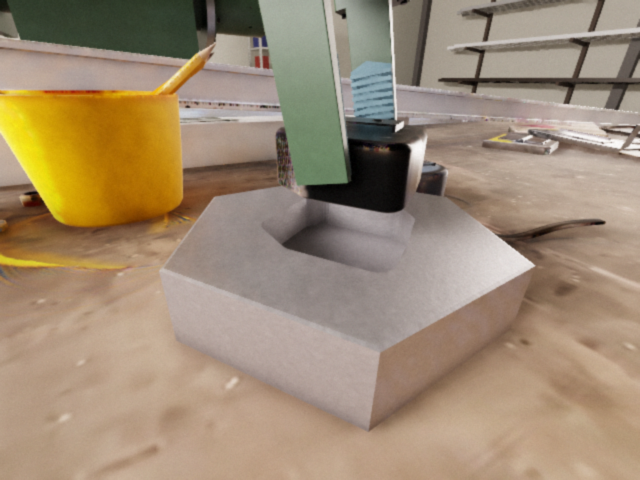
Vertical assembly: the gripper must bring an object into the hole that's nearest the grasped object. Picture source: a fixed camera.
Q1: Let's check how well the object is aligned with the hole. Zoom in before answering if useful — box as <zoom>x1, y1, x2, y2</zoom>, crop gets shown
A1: <zoom>190, 100, 450, 360</zoom>
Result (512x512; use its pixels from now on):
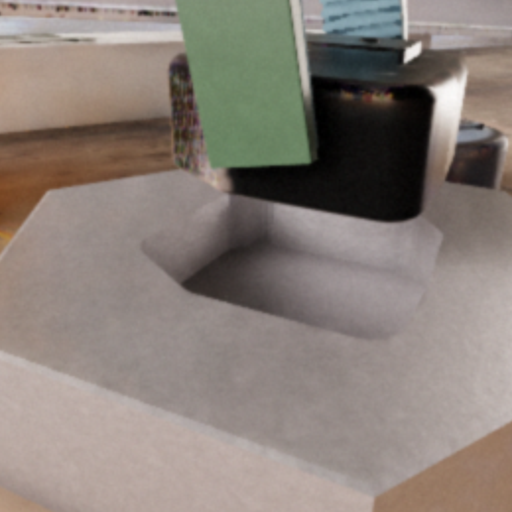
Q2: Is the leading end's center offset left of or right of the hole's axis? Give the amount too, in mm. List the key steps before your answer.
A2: Leading end at [319, 165], hole at [298, 242]
Gap along the axis ≈ 15.3 mm
Pushed straight in, it lands at [315, 216]
Its miss has a component of 15.7 px right
Scale that way ≈ 3.65 px/mm
Offset = 15.7 / 3.65 = 4.3 mm
Answer: Right, 4.3 mm
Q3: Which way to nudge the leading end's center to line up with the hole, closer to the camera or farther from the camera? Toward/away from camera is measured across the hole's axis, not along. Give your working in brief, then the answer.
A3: Leading end at [319, 165], hole at [298, 242]
Gap along the axis ≈ 15.3 mm
Pushed straight in, it lands at [315, 216]
Its miss has a component of 26.5 px farther from the camera
Scale that way ≈ 1.37 px/mm
Offset = 26.5 / 1.37 = 19.3 mm
Answer: Closer
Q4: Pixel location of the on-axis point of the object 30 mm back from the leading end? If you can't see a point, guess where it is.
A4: [326, 50]
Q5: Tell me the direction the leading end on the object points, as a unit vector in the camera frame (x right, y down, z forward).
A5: [-0.01, 0.89, 0.45]
